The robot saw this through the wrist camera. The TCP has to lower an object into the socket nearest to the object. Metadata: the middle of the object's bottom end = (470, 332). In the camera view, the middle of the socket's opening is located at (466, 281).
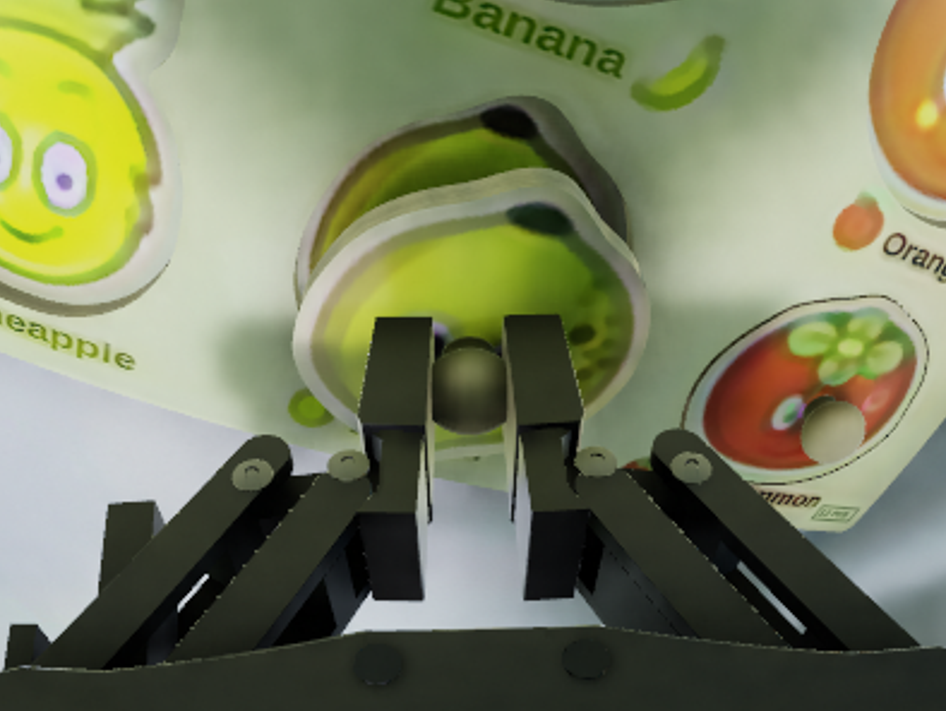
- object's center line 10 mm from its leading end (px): (471, 387)
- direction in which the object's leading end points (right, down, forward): [-0.01, -0.58, 0.81]
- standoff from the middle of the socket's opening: 8.1 mm
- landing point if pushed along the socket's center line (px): (466, 299)
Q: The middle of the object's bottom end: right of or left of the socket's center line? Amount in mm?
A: 0.4 mm left
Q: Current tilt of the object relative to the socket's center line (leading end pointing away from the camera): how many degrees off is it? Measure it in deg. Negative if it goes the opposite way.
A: -9
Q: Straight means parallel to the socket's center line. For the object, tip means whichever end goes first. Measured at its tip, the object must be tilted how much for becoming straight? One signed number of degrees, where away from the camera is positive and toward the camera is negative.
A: +9°
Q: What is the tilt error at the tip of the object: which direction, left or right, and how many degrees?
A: Right, 4°
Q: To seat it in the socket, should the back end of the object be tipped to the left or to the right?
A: right
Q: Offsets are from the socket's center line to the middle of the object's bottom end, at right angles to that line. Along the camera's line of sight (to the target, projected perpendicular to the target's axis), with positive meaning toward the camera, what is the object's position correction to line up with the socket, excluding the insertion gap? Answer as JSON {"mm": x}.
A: {"mm": 3.2}
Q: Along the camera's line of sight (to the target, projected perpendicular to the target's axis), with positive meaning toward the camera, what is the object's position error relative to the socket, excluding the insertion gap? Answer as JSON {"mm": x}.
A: {"mm": -3.2}
